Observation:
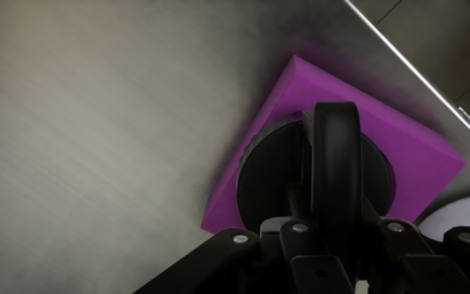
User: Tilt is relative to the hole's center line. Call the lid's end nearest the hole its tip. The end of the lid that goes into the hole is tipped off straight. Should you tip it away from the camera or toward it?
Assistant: toward
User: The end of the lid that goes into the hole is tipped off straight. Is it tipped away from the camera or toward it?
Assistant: away
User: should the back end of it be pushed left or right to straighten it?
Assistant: left
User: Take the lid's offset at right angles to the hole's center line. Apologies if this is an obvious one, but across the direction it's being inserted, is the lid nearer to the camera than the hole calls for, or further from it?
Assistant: nearer
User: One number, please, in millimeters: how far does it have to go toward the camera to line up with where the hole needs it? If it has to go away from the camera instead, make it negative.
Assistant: -16.2 mm
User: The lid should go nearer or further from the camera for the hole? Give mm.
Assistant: Further, 16.2 mm.
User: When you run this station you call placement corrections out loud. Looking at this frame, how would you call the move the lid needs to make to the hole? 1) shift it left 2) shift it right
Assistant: 2
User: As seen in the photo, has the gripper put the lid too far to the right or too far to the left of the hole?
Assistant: It has put it too far to the left.
